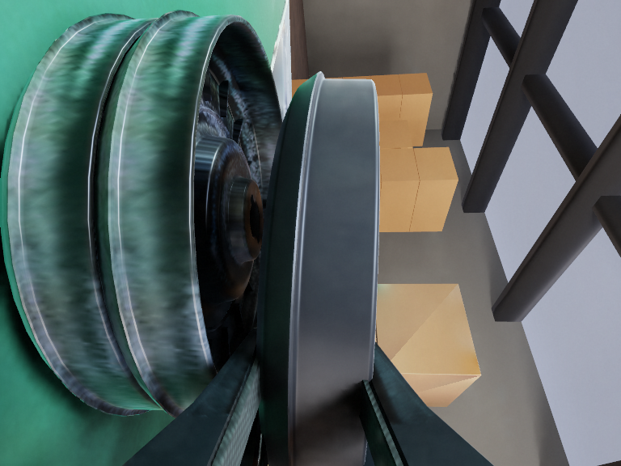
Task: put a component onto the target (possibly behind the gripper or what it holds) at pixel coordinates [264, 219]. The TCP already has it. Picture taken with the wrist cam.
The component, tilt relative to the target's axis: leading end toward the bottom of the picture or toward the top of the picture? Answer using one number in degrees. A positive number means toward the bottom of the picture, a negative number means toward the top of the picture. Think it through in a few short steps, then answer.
Leading end at (294, 272)
20 mm back along its center line: (346, 275)
If it were straight, that would be at (346, 271)
The difference has a component of 3.2 px toward the bottom of the picture
At about 2.66 px/mm, that's 3.2 / 2.66 = 1.2 mm
Its rear end leans asin(1.2 / 20) = 3° that way, so its leading end points toward the top of the picture
Final answer: -3
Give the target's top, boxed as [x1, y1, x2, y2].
[190, 14, 290, 417]
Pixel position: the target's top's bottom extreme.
(265, 399)
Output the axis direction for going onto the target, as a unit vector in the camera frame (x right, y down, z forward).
[-1.00, 0.01, 0.09]
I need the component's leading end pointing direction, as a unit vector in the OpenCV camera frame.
[-0.99, -0.05, 0.09]
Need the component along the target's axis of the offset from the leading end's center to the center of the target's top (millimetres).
11.2 mm
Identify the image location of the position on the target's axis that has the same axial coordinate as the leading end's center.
(293, 219)
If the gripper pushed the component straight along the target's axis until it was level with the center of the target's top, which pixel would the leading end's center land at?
(265, 272)
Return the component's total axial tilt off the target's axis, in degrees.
3 degrees
